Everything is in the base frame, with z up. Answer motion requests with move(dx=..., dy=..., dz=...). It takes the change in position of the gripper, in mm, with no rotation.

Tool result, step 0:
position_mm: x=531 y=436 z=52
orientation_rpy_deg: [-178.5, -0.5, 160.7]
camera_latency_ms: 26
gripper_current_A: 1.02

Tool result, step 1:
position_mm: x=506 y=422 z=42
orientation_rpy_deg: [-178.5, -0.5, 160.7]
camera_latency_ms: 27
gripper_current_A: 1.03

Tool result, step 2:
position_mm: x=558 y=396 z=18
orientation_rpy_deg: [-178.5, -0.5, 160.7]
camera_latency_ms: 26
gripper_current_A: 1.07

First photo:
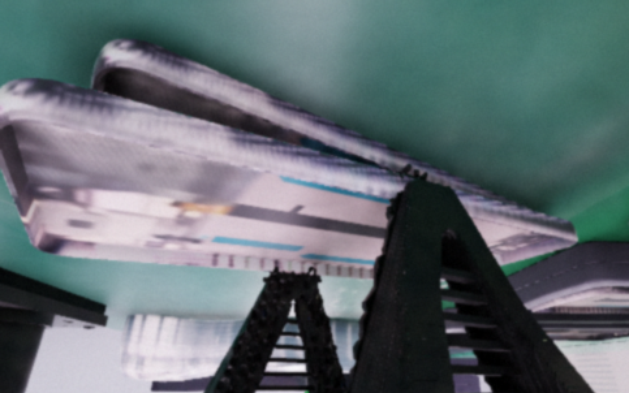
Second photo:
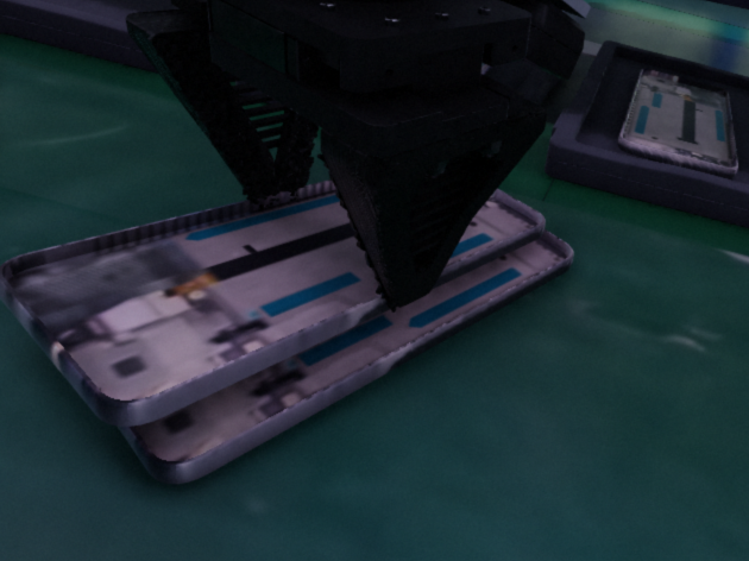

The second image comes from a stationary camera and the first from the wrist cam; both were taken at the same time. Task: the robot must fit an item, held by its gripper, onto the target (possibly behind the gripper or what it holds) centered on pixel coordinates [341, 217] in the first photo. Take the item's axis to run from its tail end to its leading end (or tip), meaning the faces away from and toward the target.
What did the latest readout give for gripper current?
1.07 A
